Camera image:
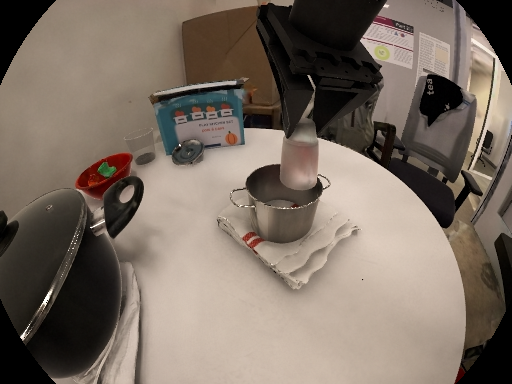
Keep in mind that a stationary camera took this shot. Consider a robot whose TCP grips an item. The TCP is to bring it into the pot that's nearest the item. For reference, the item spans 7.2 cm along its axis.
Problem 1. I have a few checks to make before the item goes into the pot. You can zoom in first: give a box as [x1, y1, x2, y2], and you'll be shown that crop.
[220, 110, 380, 270]
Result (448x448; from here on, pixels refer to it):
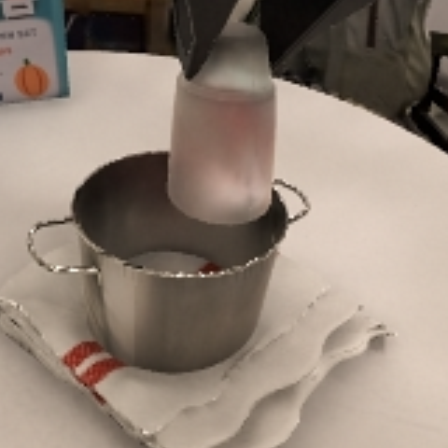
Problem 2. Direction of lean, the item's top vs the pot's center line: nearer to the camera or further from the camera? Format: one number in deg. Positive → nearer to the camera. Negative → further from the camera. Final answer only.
2
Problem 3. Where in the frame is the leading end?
(219, 193)
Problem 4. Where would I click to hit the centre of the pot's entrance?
(180, 203)
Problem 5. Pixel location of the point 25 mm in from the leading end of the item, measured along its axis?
(225, 142)
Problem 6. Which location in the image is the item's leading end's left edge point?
(167, 187)
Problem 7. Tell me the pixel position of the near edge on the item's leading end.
(217, 225)
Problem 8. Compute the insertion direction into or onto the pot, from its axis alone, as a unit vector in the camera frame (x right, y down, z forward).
[0.03, 0.80, 0.59]
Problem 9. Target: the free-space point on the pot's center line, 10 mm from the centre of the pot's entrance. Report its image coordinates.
(181, 184)
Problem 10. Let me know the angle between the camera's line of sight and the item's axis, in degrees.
56
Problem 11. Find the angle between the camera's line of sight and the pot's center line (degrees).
57
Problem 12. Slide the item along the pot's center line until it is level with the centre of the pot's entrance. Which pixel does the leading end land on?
(218, 204)
